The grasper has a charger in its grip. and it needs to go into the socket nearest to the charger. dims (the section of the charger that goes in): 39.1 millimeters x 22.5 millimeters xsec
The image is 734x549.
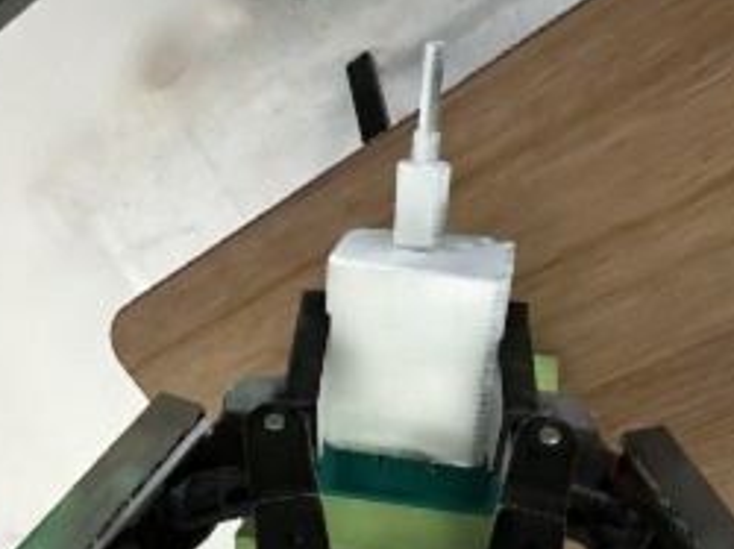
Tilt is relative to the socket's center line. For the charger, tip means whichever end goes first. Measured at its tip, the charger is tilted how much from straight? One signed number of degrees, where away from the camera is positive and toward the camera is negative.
+5°
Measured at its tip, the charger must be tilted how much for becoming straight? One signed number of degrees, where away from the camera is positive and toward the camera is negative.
-5°
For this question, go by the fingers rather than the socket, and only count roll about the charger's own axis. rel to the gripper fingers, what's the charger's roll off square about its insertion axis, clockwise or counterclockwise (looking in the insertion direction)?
clockwise
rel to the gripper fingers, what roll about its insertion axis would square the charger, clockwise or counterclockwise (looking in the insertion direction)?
counterclockwise
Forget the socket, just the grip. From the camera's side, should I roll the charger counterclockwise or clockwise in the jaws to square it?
counterclockwise
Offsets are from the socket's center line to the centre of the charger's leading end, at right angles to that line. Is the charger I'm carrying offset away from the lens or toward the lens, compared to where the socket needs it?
It's offset away from the lens.
